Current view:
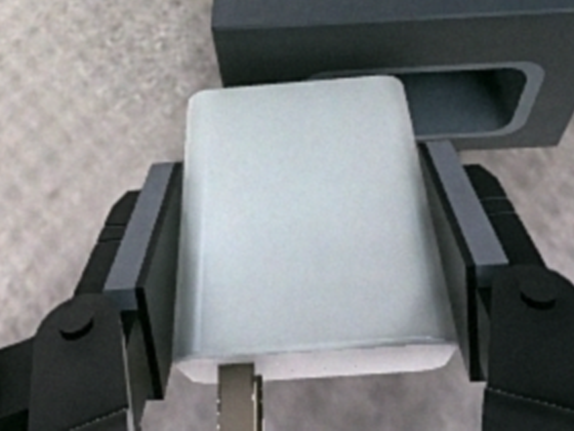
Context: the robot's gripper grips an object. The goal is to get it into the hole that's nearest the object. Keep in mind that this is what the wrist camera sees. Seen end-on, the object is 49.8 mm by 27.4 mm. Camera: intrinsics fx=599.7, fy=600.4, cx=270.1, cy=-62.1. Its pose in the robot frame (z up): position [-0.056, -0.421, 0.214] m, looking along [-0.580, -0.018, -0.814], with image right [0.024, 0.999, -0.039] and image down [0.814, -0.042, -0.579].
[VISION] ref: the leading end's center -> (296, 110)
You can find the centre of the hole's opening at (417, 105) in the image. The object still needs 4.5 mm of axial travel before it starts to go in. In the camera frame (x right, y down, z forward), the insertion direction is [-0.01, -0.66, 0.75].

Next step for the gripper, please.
Swing the object's back end 4.5° to the near side, pivoting on its leading end. Shift the object 29.6 mm right and 11.1 mm to the far side. Then slide it straight in.
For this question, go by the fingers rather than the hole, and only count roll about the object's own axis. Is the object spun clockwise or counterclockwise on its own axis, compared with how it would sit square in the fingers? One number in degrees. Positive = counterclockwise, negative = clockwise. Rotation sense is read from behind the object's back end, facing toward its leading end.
-0.6
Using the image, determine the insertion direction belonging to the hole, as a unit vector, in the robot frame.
[-0.97, 0.00, -0.22]
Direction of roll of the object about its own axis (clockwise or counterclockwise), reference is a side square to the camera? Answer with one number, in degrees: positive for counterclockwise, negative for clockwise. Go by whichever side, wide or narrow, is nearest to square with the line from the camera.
1.5
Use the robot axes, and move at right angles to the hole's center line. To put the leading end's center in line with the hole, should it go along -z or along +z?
-z
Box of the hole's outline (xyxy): [316, 66, 532, 140]
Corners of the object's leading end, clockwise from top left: (183, 90), (404, 71), (397, 128), (204, 143)
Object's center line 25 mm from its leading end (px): (305, 218)
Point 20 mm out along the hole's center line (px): (435, 182)
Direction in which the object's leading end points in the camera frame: [-0.04, -0.72, 0.70]
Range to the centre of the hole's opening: 16.2 cm
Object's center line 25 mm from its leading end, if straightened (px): (302, 214)
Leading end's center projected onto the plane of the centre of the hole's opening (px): (296, 94)
